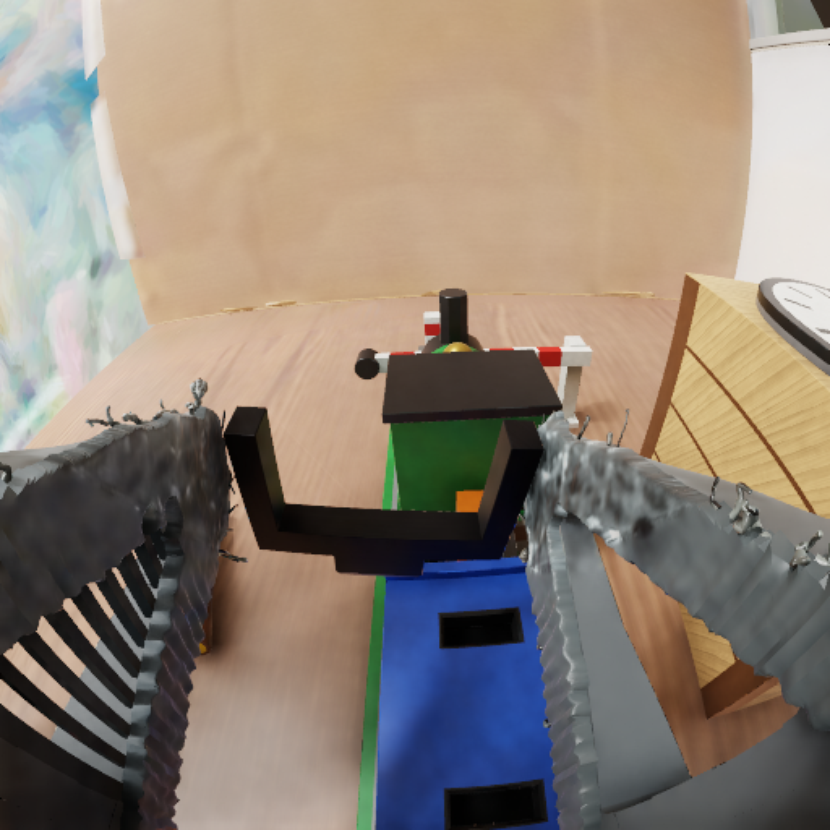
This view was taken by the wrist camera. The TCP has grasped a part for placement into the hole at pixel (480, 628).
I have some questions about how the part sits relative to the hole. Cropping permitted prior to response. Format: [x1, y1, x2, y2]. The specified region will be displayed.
[250, 330, 620, 700]
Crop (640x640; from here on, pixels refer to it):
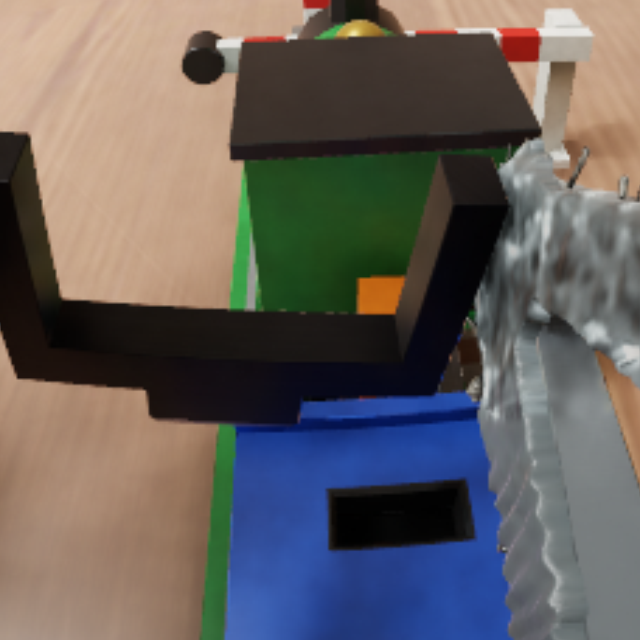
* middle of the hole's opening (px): (400, 514)
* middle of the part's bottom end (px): (224, 405)
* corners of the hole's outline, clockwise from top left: (333, 493), (461, 484), (468, 534), (335, 545)
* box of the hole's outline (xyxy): [333, 484, 468, 545]
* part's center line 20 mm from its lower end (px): (227, 317)
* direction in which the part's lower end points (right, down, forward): [-0.08, 0.79, 0.61]
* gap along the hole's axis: 29.1 mm
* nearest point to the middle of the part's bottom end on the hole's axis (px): (413, 423)
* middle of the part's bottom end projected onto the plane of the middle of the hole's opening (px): (246, 498)
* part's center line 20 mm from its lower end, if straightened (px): (203, 311)
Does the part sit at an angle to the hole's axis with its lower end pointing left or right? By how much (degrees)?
8° left
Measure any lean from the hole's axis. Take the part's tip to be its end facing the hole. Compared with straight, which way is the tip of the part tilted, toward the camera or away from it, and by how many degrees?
Away from the camera, 3°
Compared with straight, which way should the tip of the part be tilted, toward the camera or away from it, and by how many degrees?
Toward the camera, 3°
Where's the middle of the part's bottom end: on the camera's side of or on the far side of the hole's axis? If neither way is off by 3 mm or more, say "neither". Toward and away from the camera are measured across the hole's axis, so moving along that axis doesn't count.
far side
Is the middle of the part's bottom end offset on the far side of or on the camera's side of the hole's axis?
far side
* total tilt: 8°
